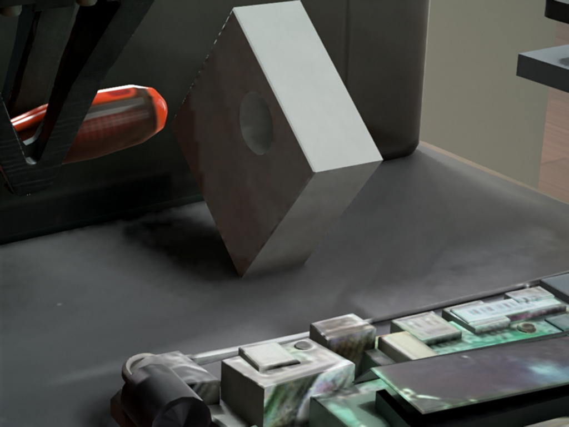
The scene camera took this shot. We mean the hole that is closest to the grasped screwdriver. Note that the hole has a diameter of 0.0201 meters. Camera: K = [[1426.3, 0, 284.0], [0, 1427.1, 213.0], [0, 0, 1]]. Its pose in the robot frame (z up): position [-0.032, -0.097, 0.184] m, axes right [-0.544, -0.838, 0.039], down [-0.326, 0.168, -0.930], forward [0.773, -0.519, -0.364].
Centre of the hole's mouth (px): [256, 123]
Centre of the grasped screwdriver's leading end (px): [163, 106]
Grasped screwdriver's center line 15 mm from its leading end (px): [118, 117]
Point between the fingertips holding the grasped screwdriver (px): [14, 168]
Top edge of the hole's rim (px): [251, 91]
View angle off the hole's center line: 59°

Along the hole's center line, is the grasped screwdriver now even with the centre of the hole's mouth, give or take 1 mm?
No
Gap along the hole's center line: 33.4 mm
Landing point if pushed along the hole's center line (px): [256, 93]
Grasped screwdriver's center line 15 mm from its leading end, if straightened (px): [118, 113]
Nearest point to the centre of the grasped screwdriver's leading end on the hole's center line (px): [163, 138]

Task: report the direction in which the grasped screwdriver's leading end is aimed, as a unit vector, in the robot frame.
[-0.02, -0.99, 0.10]

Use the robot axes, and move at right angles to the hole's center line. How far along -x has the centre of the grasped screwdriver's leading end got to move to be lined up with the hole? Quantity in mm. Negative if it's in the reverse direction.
0.4

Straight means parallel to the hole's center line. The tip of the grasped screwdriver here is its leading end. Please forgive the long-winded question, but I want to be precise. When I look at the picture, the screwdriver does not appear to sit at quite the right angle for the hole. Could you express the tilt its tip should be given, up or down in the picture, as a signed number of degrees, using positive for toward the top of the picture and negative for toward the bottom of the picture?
-5°

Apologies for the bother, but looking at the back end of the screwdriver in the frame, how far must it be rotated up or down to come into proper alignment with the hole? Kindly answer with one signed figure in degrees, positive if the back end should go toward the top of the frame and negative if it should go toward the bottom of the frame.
+5°

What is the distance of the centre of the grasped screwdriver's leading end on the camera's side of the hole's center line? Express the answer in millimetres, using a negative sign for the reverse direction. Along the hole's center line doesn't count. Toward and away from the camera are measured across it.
3.0

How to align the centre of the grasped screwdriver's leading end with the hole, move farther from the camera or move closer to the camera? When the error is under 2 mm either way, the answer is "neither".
Farther

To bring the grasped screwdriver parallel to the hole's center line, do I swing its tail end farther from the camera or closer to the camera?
Closer

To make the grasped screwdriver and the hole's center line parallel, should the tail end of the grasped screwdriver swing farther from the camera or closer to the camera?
Closer

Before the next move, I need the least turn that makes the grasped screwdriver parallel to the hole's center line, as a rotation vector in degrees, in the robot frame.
[6, 0, 1]
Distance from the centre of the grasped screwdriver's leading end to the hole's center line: 9.8 mm
